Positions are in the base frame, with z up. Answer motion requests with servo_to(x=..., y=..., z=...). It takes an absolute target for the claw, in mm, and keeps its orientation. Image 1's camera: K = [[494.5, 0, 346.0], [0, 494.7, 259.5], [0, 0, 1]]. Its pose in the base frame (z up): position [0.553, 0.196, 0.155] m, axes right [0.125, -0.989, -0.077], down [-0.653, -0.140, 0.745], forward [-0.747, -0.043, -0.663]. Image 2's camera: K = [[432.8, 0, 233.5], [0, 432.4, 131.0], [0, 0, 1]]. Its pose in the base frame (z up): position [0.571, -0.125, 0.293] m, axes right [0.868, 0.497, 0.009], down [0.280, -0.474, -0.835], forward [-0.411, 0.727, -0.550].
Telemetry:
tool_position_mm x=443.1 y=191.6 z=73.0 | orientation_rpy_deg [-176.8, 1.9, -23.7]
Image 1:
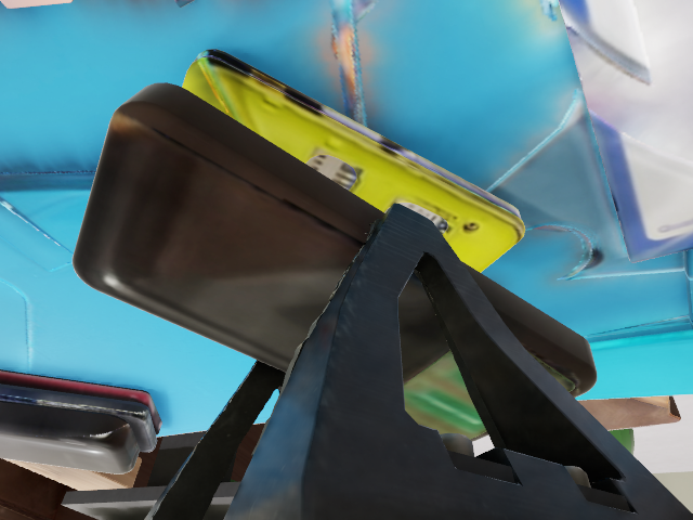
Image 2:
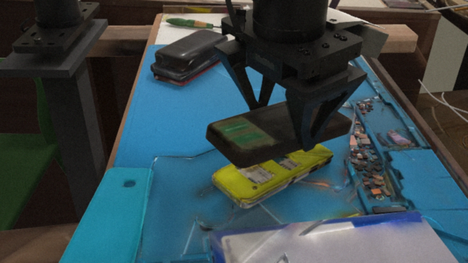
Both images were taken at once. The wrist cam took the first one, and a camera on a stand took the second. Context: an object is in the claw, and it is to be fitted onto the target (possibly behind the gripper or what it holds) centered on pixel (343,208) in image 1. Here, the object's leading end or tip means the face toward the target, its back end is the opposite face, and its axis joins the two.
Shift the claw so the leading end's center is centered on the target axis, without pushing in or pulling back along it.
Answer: servo_to(x=442.3, y=194.2, z=73.0)
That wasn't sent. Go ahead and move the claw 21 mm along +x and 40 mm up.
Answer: servo_to(x=464.1, y=191.6, z=113.0)
